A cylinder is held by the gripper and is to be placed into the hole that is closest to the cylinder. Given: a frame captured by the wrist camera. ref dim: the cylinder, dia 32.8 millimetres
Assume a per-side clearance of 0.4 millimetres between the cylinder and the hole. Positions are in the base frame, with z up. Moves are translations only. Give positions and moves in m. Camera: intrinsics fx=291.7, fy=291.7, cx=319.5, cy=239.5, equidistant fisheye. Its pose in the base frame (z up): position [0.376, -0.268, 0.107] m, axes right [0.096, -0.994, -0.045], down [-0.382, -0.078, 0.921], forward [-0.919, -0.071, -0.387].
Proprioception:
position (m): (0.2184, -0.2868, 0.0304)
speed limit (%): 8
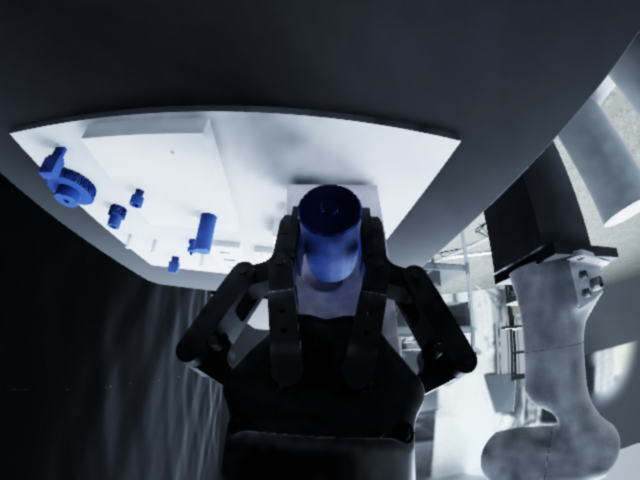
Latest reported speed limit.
8%
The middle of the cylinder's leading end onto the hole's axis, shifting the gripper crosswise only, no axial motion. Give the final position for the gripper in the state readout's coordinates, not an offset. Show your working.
Now at (0.2184, -0.2868, 0.0304)
Move by (0.0000, 0.0042, 0.0041)
x: 0.2184 + 0.0000 = 0.2184
y: -0.2868 + 0.0042 = -0.2826
z: 0.0304 + 0.0041 = 0.0345
So: (0.2184, -0.2826, 0.0345)
